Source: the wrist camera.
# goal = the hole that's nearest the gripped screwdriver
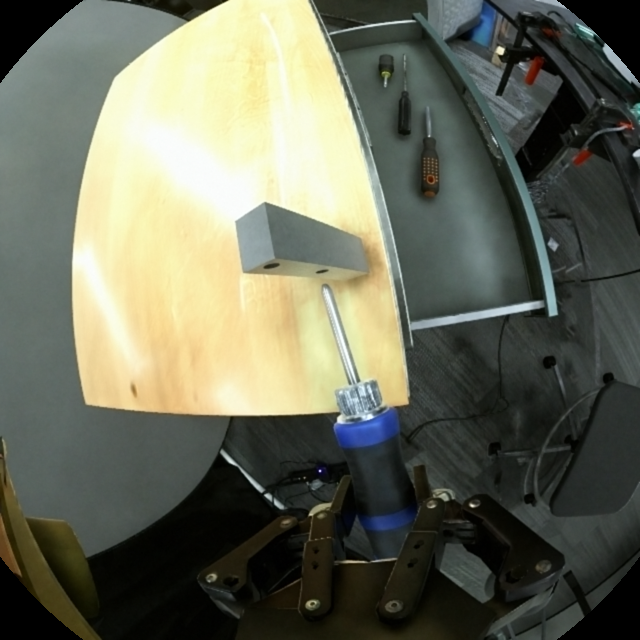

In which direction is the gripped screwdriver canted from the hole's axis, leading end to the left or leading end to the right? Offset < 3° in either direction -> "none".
Left
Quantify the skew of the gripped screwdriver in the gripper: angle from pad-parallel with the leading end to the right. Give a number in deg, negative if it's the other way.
-3
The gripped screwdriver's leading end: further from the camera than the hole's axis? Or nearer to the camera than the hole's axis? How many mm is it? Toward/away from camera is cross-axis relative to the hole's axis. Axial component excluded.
Can't tell exactly from this view: probably between 6.0 mm nearer and 5.0 mm further. A closer look or another angle would help.
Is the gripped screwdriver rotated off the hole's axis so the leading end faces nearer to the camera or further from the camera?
Further
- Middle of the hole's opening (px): (322, 271)
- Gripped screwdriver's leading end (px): (324, 284)
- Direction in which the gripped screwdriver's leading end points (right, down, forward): [-0.27, -0.95, 0.16]
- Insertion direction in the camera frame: [-0.21, -0.98, 0.04]
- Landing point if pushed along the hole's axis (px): (321, 272)
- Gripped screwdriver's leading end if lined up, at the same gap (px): (324, 283)
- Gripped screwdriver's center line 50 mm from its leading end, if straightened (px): (343, 371)
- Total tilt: 8°
